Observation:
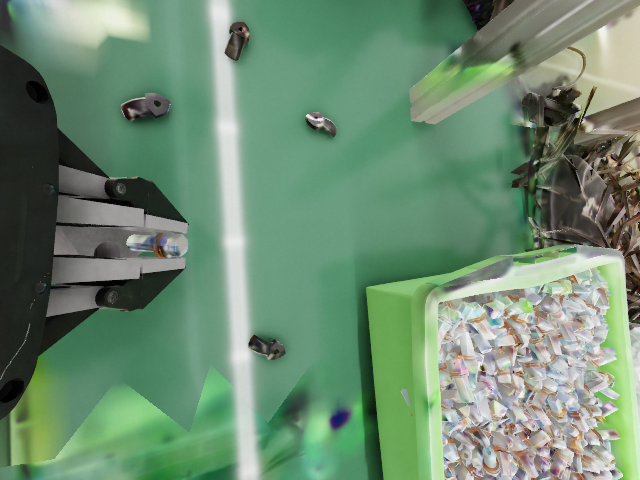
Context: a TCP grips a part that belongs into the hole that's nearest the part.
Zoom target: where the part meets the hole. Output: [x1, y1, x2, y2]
[50, 160, 200, 310]
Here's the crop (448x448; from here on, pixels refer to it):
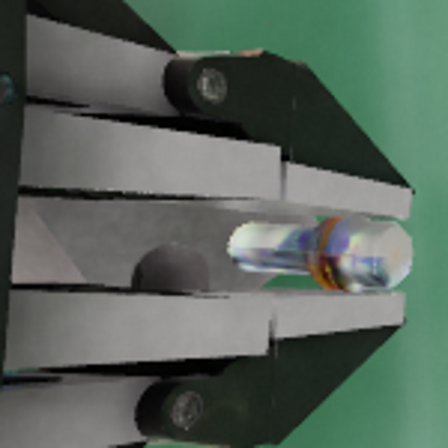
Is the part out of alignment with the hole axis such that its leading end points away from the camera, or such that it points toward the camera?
Toward
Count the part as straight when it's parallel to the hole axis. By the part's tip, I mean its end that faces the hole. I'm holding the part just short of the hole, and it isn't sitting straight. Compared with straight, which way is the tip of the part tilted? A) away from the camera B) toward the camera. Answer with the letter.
B
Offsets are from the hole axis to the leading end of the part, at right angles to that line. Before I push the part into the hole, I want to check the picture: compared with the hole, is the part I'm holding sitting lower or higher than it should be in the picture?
higher
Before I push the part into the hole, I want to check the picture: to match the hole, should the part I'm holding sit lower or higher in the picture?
lower
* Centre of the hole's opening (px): (172, 282)
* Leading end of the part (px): (245, 246)
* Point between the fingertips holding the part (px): (336, 253)
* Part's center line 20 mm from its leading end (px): (342, 252)
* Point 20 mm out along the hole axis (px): (252, 287)
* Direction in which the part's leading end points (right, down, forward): [-1.00, -0.06, 0.07]
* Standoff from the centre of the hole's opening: 17.6 mm
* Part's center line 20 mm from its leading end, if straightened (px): (329, 251)
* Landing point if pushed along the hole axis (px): (175, 242)
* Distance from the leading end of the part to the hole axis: 8.0 mm
